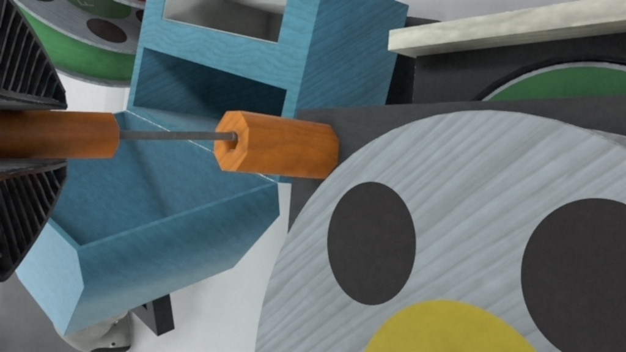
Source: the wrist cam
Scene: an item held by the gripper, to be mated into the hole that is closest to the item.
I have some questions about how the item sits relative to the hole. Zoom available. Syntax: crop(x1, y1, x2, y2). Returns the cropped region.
crop(150, 70, 290, 210)
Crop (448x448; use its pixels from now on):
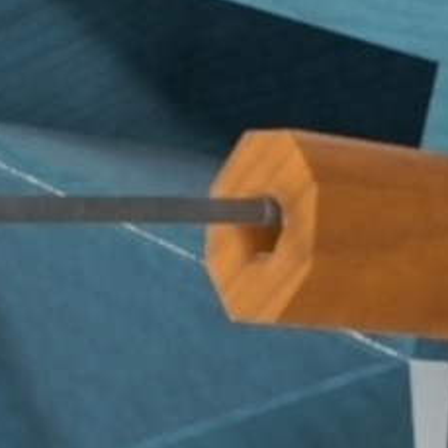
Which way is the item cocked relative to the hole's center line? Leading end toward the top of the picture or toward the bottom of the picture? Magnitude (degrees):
6° up
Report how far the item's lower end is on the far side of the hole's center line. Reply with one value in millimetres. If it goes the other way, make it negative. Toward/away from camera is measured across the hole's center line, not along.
-5
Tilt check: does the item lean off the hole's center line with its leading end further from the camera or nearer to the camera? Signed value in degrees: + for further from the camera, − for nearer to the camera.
+1
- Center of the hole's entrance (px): (258, 226)
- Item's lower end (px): (279, 211)
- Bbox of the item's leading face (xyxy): [270, 195, 288, 226]
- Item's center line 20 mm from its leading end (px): (124, 209)
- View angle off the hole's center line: 56°
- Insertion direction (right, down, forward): [0.75, 0.07, 0.66]
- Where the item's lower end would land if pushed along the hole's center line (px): (286, 212)
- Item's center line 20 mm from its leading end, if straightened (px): (124, 191)
